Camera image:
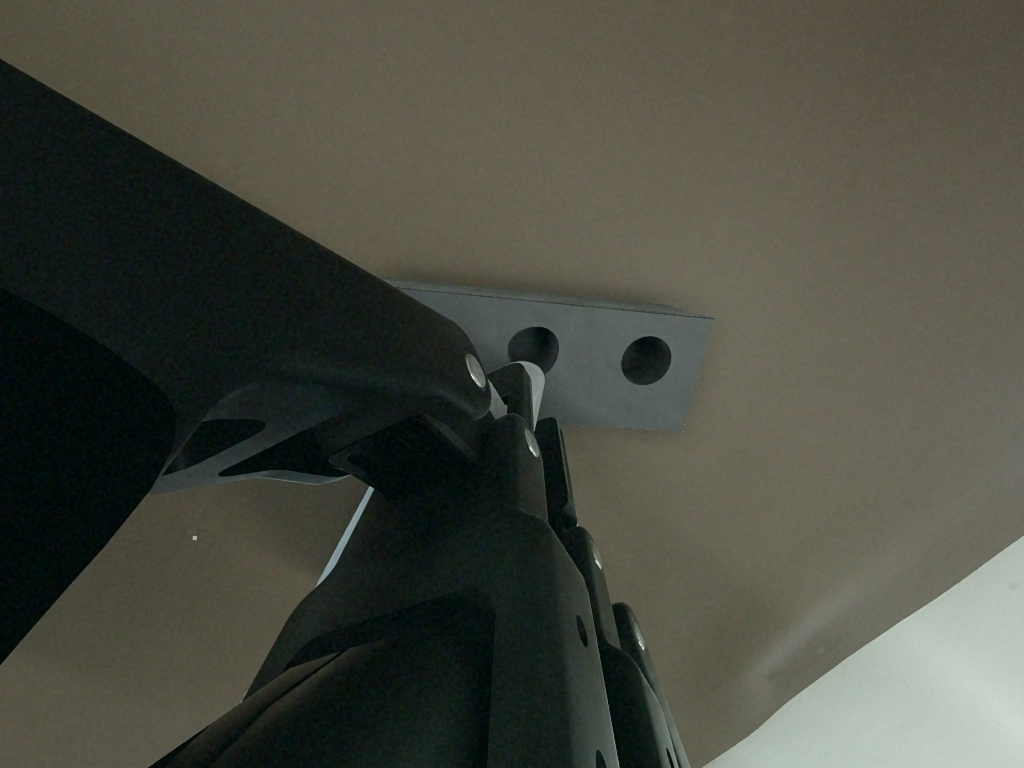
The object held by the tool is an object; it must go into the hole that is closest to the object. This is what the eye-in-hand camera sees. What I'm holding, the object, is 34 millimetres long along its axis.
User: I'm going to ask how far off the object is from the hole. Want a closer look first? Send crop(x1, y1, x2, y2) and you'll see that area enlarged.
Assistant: crop(440, 280, 630, 470)
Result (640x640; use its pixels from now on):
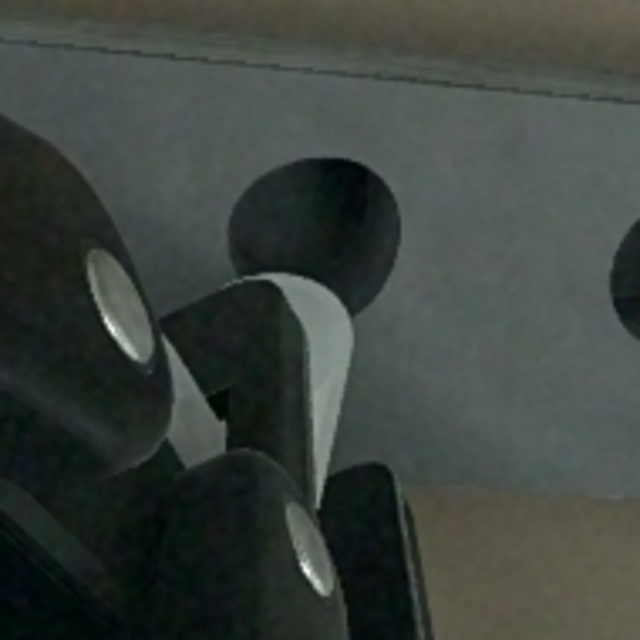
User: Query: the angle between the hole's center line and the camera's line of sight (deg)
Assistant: 16
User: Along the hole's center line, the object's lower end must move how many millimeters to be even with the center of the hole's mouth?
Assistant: 3.4 mm
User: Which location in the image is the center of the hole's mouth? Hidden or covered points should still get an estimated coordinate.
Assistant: [315, 241]
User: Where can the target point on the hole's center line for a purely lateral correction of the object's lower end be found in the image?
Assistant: [319, 250]
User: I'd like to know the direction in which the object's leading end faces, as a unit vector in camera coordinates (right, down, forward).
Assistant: [0.16, -0.48, 0.86]
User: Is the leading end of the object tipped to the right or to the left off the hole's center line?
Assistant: right
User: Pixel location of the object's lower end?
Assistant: [276, 341]
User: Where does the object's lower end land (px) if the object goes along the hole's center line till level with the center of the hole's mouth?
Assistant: [273, 331]
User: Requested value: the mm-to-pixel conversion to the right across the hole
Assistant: 9.9
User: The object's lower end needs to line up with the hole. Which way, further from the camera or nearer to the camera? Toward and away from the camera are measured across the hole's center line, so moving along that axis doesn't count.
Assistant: nearer
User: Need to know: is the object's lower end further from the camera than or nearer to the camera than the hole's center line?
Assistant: further
